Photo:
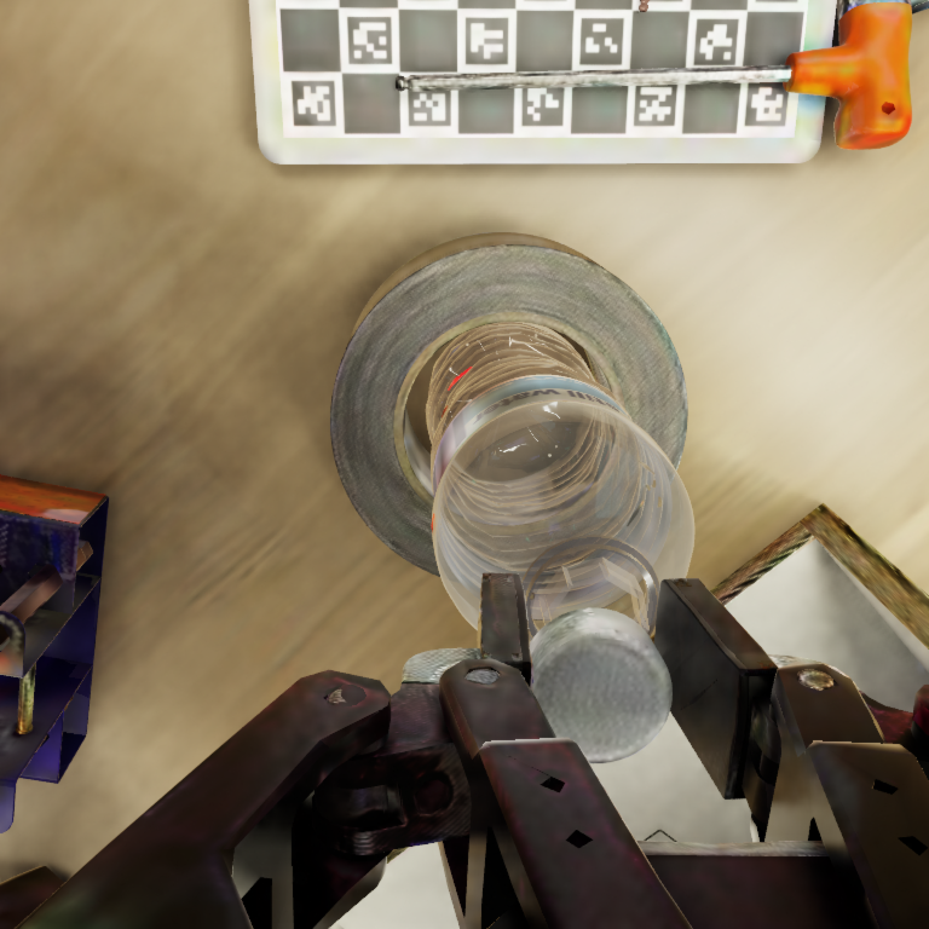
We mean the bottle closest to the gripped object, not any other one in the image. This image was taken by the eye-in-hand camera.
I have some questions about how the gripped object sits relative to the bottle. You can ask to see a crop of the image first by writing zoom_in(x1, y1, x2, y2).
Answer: zoom_in(440, 500, 710, 770)
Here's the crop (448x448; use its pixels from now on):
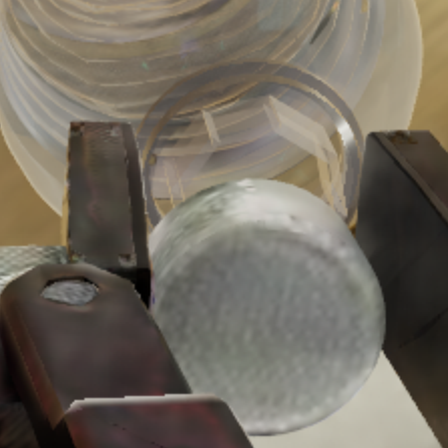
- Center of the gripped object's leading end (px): [248, 285]
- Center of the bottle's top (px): [258, 203]
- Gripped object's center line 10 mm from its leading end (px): [266, 334]
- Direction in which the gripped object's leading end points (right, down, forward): [-0.06, -0.29, 0.96]
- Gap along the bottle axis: 12.1 mm
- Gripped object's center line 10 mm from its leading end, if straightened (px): [264, 337]
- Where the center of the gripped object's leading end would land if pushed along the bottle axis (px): [231, 231]

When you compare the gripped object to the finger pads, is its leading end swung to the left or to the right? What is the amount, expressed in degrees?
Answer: Left, 1.2 deg

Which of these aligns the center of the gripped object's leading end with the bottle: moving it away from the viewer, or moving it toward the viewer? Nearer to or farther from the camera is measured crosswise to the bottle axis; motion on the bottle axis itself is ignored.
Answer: Toward

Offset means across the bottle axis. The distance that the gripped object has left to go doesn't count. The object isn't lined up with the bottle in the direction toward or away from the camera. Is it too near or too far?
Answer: Too far

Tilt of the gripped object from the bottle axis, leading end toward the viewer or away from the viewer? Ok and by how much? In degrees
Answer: Away, 1.3 deg
